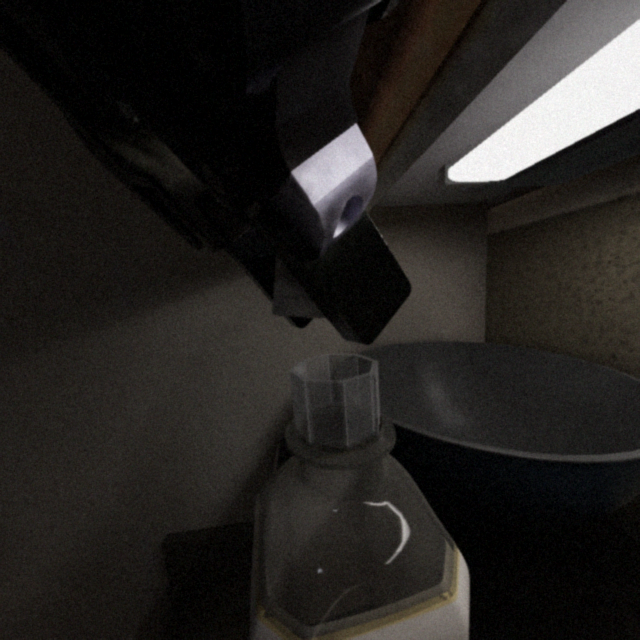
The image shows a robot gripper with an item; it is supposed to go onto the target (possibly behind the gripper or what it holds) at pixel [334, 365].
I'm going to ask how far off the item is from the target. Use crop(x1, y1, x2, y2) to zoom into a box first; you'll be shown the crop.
crop(230, 260, 420, 450)
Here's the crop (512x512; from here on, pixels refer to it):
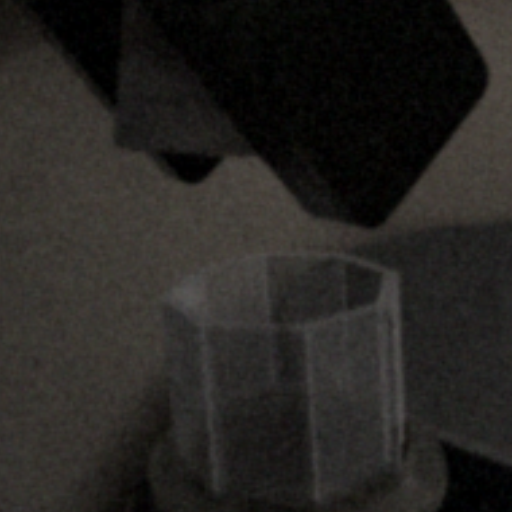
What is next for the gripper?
Swing the item's back end 5° to the left and 4° toward the viewer, pivoting on its lower end. Move the item 0.0024 m to the right and 0.0058 m toward the viewer. Then push it straight on.
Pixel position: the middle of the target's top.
(281, 283)
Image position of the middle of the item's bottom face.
(251, 148)
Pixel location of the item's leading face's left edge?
(115, 145)
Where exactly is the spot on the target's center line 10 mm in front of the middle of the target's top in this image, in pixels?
(276, 195)
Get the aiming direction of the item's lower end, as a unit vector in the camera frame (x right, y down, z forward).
[-0.03, 1.00, 0.08]
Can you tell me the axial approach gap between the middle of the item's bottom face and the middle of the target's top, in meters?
0.0145 m
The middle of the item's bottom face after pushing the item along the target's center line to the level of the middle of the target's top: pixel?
(259, 269)
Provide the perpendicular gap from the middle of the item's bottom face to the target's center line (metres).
0.0063 m
